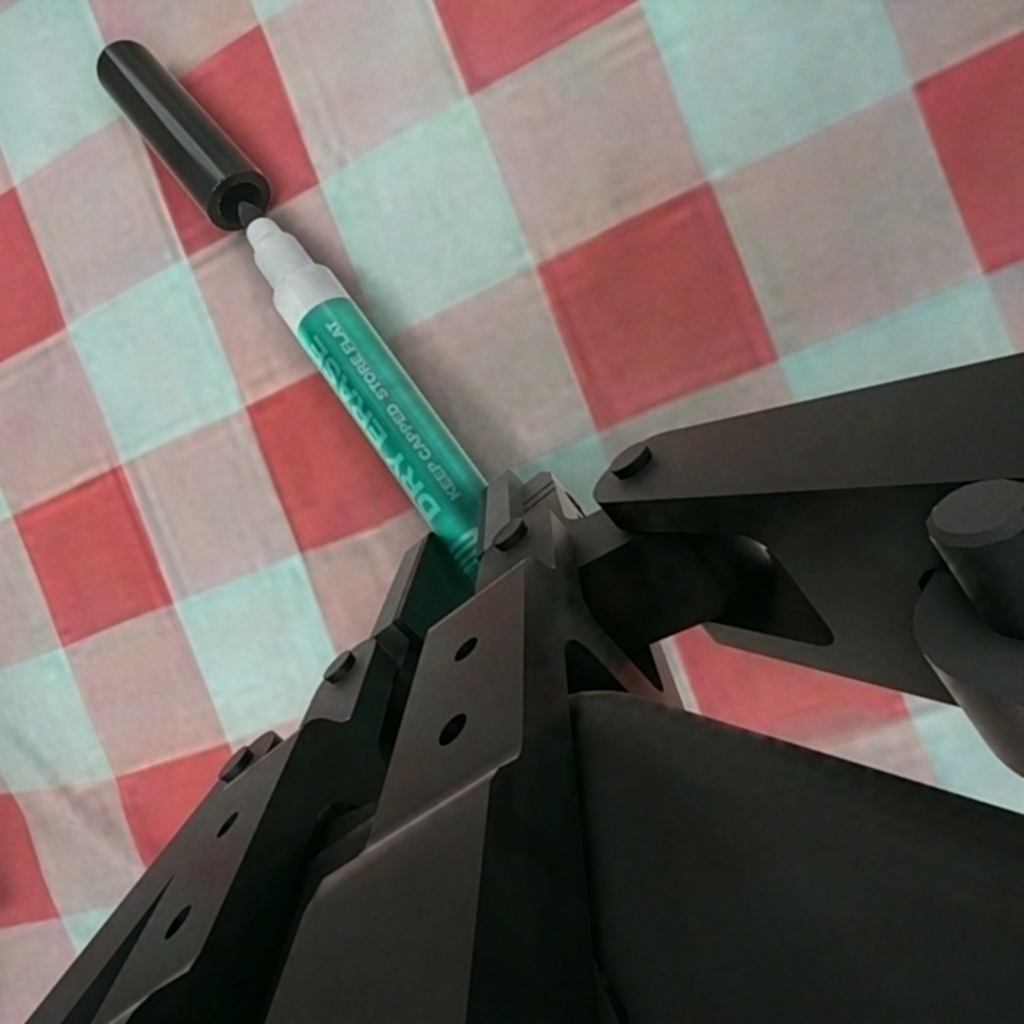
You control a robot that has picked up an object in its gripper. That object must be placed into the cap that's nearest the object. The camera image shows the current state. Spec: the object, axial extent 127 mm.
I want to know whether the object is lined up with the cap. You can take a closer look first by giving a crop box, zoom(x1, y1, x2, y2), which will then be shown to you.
zoom(170, 130, 340, 300)
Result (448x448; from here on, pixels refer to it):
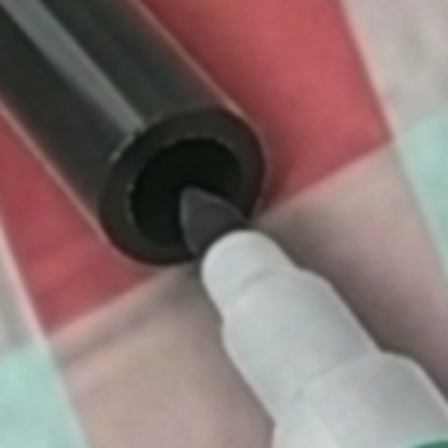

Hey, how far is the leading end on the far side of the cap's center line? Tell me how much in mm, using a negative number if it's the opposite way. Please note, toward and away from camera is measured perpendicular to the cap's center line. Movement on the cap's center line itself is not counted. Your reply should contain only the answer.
-2

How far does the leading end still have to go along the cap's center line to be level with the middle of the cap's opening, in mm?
2 mm

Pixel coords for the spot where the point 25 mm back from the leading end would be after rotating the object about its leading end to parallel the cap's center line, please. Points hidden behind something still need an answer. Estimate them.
(368, 403)

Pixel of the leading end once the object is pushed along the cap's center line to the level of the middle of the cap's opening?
(177, 180)

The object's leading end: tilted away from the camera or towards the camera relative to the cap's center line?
away

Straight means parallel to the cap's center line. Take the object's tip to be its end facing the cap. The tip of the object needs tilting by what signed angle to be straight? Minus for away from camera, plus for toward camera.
+4°

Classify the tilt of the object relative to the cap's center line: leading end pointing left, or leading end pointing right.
right

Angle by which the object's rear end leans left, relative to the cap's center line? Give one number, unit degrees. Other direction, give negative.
4

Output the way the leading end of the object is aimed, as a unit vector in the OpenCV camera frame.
[-0.59, -0.80, 0.14]

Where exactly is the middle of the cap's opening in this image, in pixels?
(187, 192)
